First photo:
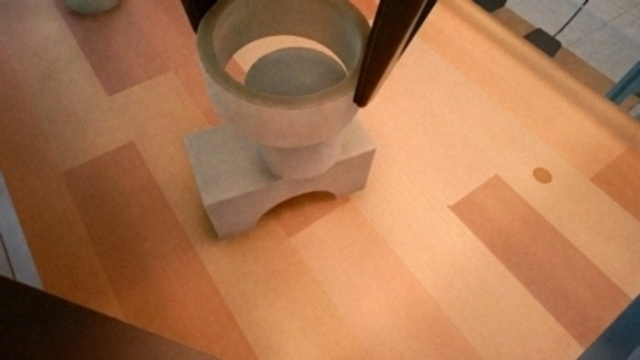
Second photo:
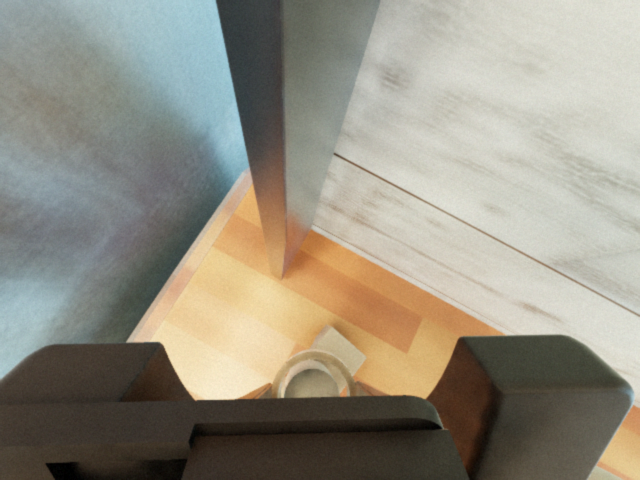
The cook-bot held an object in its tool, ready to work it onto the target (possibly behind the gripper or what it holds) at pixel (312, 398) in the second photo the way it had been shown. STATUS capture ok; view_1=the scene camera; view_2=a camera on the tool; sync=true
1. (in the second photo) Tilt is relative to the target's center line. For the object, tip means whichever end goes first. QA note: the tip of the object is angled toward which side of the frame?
Right
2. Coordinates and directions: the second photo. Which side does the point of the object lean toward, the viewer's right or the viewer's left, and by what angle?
The viewer's right, 4.2°
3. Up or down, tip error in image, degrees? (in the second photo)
Down 2.8°
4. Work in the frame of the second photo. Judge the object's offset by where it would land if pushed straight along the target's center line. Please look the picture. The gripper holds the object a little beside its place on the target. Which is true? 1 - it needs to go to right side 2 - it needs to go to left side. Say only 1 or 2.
2
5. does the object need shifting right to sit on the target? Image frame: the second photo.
no
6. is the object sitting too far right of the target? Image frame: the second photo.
yes
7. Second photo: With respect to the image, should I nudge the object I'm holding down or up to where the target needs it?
down
